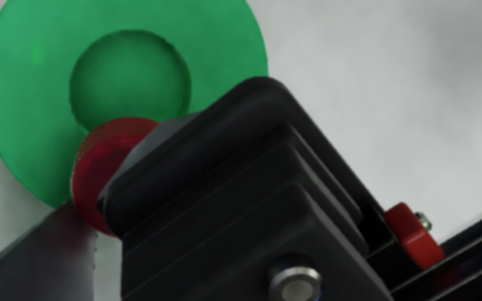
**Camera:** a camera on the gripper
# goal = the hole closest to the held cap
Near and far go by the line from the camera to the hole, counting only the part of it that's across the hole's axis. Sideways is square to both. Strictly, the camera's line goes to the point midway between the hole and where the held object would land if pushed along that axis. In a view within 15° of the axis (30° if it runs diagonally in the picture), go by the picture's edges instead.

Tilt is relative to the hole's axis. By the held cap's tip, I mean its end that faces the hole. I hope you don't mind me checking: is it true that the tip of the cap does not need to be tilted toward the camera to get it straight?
Yes
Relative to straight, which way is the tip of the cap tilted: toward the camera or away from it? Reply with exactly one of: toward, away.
toward
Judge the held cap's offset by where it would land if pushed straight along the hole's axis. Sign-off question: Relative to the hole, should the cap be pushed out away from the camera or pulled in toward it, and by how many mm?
In toward the camera, 16.5 mm
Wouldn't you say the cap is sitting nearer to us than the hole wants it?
No
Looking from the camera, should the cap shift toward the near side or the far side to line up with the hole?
Near side
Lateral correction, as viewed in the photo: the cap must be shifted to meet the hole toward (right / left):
Right
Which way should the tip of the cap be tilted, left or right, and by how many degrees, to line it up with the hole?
Left, 14 degrees
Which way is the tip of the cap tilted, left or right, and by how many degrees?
Right, 14 degrees
